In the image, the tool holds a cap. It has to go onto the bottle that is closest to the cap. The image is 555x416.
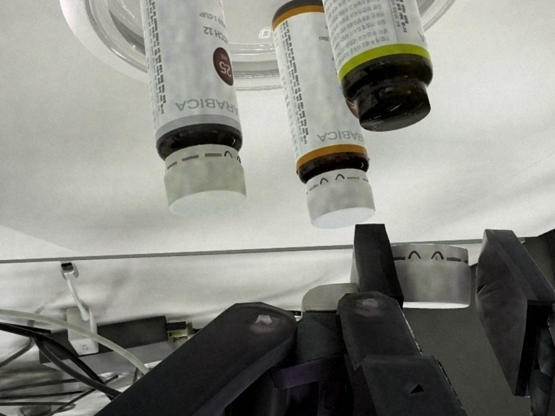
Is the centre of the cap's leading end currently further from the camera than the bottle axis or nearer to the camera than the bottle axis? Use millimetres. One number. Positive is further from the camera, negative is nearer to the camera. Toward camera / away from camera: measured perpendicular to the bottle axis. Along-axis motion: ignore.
6.0
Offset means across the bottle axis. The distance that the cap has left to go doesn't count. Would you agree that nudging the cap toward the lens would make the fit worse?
No
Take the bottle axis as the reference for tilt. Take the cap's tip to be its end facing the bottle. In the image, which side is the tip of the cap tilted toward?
Right
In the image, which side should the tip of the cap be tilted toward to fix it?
Left
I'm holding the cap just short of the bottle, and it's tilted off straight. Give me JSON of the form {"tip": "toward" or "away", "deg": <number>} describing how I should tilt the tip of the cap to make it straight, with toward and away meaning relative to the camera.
{"tip": "away", "deg": 4.3}
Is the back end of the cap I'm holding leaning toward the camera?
No.
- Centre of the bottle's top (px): (395, 116)
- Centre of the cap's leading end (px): (424, 249)
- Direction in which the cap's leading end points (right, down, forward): [0.03, -0.97, 0.22]
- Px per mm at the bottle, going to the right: 4.0
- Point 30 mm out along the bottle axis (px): (421, 229)
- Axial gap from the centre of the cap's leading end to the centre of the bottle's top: 33.6 mm
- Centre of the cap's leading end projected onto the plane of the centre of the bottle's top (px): (396, 125)
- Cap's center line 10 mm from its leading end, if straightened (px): (434, 289)
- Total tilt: 13.5 degrees
